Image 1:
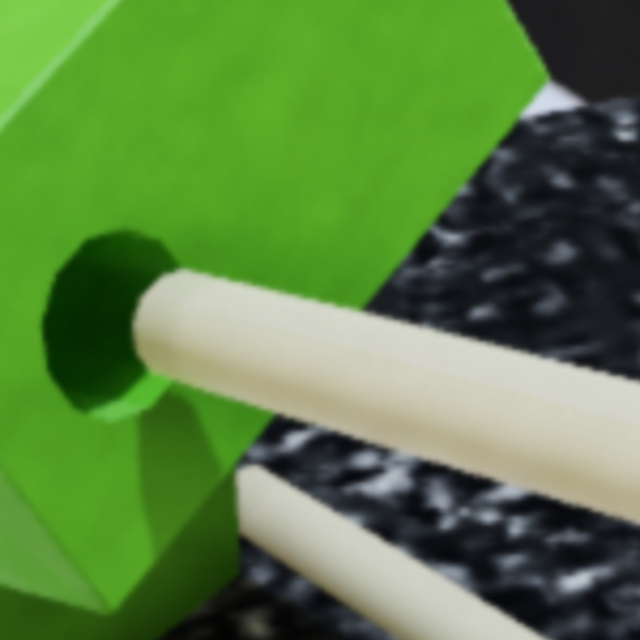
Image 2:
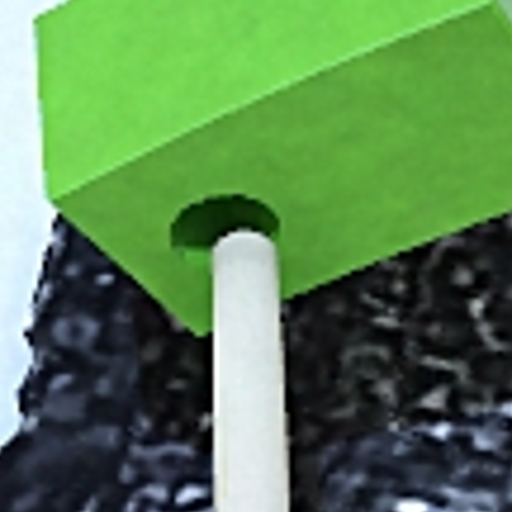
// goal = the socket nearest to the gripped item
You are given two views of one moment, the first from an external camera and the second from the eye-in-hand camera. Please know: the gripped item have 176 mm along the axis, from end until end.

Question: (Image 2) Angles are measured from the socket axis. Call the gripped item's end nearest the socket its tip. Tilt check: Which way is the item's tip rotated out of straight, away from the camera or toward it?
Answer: The tip is rotated 2° toward the camera.
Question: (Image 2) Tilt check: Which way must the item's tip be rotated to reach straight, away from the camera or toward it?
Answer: The tip must be rotated 2° away from the camera.
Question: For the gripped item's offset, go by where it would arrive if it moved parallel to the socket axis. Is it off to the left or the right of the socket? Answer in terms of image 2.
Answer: right
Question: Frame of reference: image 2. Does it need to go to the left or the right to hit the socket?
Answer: left
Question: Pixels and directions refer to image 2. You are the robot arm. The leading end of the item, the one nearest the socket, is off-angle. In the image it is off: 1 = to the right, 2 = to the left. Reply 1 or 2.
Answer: 1
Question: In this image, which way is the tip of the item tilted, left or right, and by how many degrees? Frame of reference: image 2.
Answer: Right, 5 degrees
